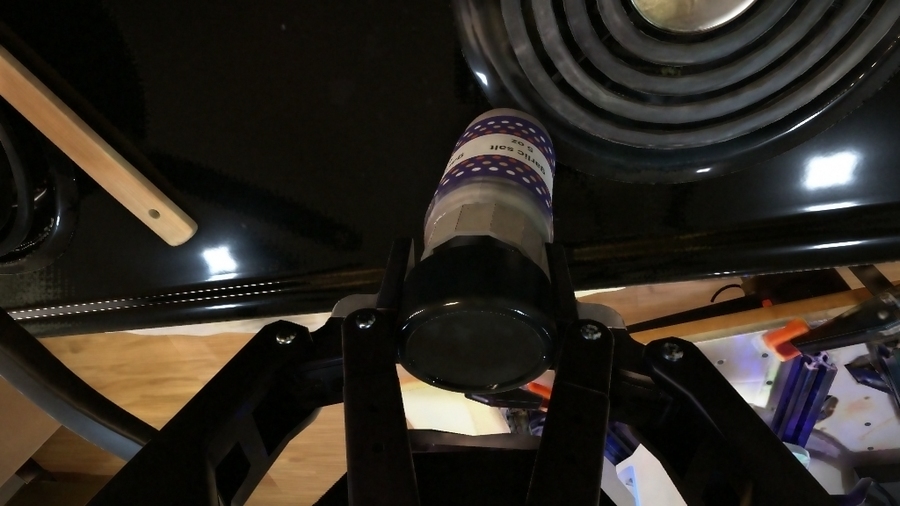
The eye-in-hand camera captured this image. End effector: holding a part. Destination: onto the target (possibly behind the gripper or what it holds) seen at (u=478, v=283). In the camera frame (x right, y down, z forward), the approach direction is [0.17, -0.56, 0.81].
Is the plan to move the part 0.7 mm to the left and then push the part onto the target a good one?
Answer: Not yet. Tilt the part's rear end 7 deg to the left and 9 deg nearer to the camera, pivoting on its leading end. Then make that move, and slide it straight on.
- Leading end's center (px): (477, 295)
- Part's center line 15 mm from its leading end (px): (476, 336)
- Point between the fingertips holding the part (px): (477, 260)
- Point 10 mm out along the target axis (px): (473, 304)
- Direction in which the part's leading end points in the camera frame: [0.07, -0.70, 0.71]
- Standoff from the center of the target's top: 5.2 mm
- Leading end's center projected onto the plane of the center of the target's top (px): (480, 285)
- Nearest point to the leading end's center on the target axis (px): (476, 294)
